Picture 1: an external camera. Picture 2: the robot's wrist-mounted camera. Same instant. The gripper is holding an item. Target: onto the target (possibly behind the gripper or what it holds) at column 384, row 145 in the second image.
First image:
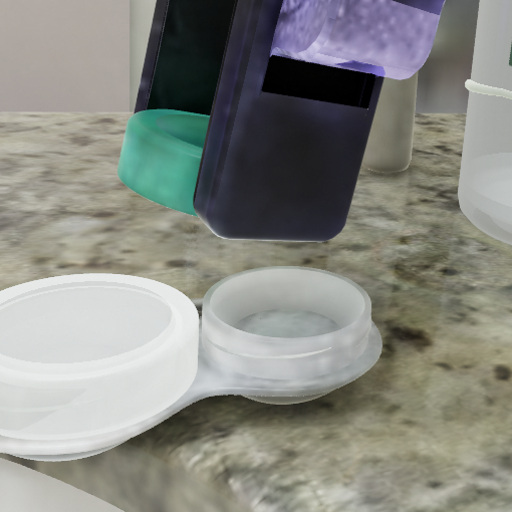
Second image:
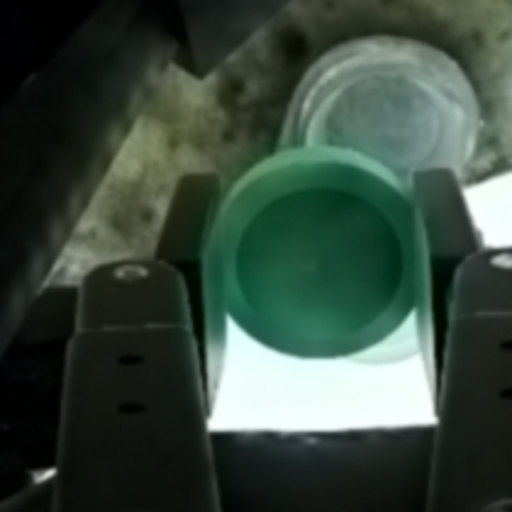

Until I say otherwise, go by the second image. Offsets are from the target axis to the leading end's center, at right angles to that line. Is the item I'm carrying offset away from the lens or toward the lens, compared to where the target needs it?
It's offset away from the lens.
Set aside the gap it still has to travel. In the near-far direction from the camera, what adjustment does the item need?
Move it nearer the camera.
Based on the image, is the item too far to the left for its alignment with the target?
Yes
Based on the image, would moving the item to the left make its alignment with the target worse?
Yes
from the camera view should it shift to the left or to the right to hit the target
to the right
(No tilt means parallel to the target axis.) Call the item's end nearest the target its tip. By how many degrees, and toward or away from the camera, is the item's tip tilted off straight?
11.0 degrees, away from the camera.
